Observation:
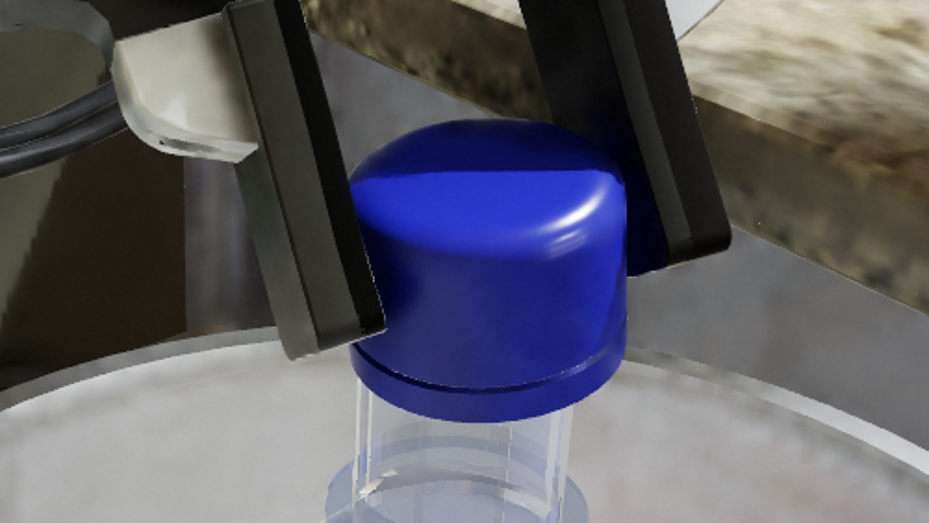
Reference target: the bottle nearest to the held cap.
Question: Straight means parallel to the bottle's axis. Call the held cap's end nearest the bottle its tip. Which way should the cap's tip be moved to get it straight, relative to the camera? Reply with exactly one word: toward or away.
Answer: toward

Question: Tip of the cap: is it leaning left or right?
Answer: Right.

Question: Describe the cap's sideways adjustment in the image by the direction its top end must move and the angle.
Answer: Right, 5.1°

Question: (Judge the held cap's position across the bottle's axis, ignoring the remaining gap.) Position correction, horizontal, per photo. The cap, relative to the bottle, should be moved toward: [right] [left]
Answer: Left

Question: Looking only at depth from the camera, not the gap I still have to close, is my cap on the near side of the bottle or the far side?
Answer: It's on the far side.

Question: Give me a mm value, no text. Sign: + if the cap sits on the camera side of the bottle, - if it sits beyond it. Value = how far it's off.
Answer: -1.5

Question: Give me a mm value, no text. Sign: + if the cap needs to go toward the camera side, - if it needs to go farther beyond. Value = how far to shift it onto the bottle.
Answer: 1.5
